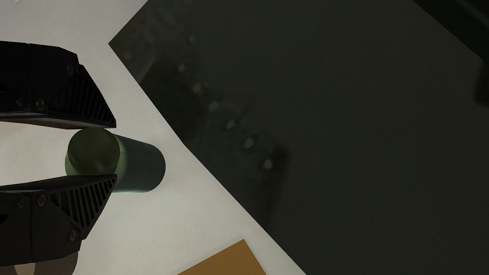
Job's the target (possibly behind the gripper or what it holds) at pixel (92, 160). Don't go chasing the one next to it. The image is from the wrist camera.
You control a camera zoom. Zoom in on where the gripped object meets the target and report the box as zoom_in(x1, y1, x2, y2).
zoom_in(30, 50, 190, 210)
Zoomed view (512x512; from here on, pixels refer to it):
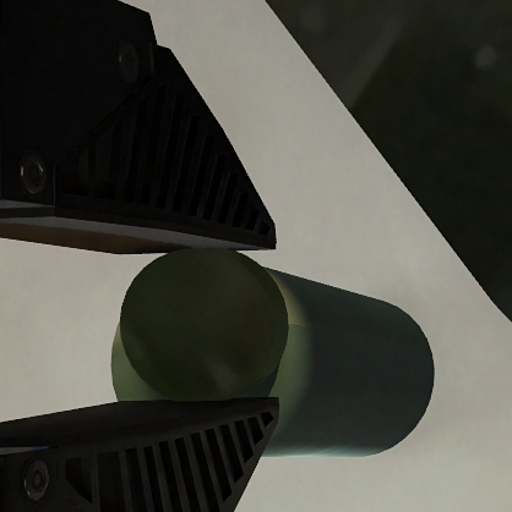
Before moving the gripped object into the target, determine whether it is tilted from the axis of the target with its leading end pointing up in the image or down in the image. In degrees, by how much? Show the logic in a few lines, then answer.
Leading end at (214, 322)
10 mm back along its center line: (186, 330)
If it were straight, that would be at (178, 316)
The difference has a component of 12.8 px down in the image
At about 6.25 px/mm, that's 12.8 / 6.25 = 2.0 mm
Its tail end leans asin(2.0 / 10) = 12° that way, so its leading end points up in the image
Answer: up, 12 degrees
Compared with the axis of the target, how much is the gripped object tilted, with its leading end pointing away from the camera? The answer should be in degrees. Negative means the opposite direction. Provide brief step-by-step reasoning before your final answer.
Leading end at (214, 322)
10 mm back along its center line: (186, 330)
If it were straight, that would be at (178, 316)
The difference has a component of 9.7 px closer to the camera
At about 5.53 px/mm, that's 9.7 / 5.53 = 1.8 mm
Its tail end leans asin(1.8 / 10) = 10° that way, so its leading end points farther from the camera
Answer: 10
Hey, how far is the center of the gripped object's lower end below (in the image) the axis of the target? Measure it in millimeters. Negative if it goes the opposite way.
-5.9
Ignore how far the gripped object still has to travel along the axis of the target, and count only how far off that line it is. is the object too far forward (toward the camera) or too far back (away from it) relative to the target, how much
too far forward, 14.5 mm
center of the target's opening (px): (199, 354)
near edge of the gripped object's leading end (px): (289, 332)
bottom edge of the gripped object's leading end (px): (205, 397)
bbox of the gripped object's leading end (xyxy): [138, 246, 289, 398]
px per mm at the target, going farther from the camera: 4.8
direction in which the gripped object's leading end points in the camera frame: [0.05, -0.09, 1.00]
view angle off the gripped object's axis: 25 degrees
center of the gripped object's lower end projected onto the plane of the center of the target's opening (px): (275, 334)
